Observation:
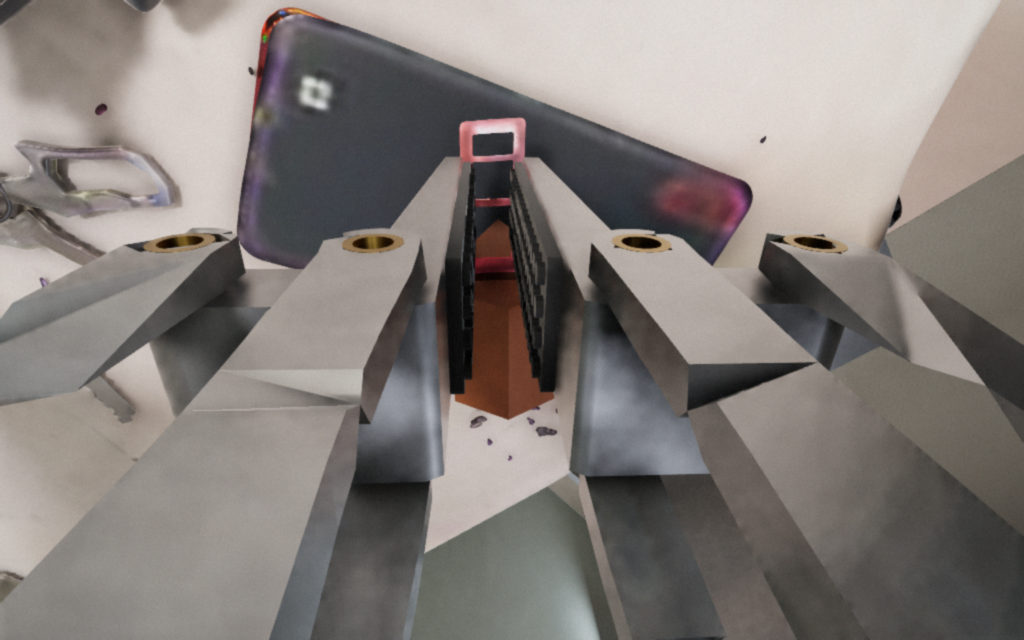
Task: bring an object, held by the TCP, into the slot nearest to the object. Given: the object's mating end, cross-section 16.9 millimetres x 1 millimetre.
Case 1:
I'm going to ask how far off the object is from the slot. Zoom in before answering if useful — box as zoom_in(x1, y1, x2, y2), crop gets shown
zoom_in(400, 110, 640, 350)
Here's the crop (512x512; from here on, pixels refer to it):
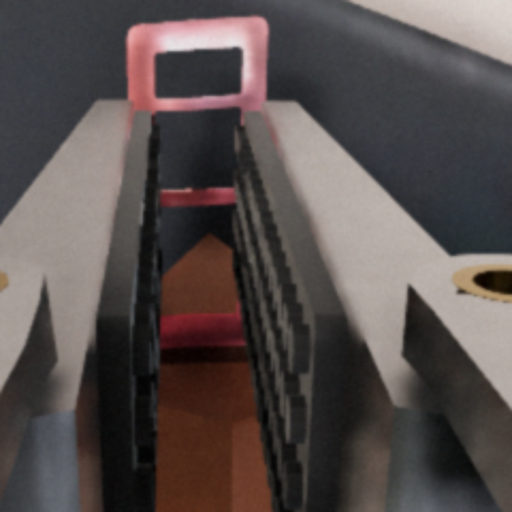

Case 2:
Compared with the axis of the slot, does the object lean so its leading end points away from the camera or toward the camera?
toward

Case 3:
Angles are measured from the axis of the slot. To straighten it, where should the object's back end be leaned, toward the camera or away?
It should be leaned toward the camera.

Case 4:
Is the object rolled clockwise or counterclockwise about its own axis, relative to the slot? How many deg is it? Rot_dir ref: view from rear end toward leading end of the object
0.9° clockwise

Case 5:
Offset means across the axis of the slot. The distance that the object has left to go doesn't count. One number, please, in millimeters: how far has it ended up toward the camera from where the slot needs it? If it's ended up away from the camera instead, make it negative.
+2.2 mm

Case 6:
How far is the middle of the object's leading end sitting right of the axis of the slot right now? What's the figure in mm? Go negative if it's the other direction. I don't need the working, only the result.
-3.8

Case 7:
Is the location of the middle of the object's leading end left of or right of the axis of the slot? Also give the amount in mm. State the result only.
3.8 mm left

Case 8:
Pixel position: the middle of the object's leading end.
[194, 347]

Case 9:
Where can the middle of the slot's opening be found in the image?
[223, 353]

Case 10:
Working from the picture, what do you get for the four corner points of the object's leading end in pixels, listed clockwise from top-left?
[131, 347], [257, 345], [257, 347], [131, 350]

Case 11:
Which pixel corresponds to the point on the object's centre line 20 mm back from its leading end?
[191, 190]

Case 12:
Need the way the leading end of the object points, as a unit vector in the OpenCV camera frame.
[0.00, 0.92, 0.39]

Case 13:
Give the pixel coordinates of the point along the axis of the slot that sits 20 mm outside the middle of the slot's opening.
[223, 207]

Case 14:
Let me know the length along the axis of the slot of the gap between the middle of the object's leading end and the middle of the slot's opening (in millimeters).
2.0

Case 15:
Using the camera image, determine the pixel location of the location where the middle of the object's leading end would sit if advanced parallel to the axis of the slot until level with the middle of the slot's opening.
[194, 361]

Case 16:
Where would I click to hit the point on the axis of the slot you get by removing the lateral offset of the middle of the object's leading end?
[223, 339]

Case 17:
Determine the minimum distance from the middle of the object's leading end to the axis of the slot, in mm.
4.4
